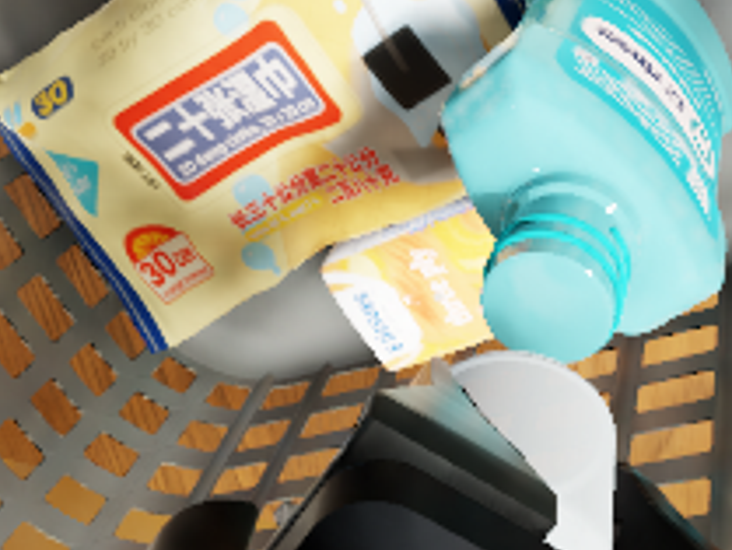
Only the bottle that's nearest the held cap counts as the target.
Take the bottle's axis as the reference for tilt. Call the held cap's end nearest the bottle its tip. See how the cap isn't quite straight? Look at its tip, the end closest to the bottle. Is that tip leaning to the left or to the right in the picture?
Left
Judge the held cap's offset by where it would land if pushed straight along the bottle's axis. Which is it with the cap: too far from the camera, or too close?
Too far from the camera, 6 mm.
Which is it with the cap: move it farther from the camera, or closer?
Move it closer to the camera, 6 mm.
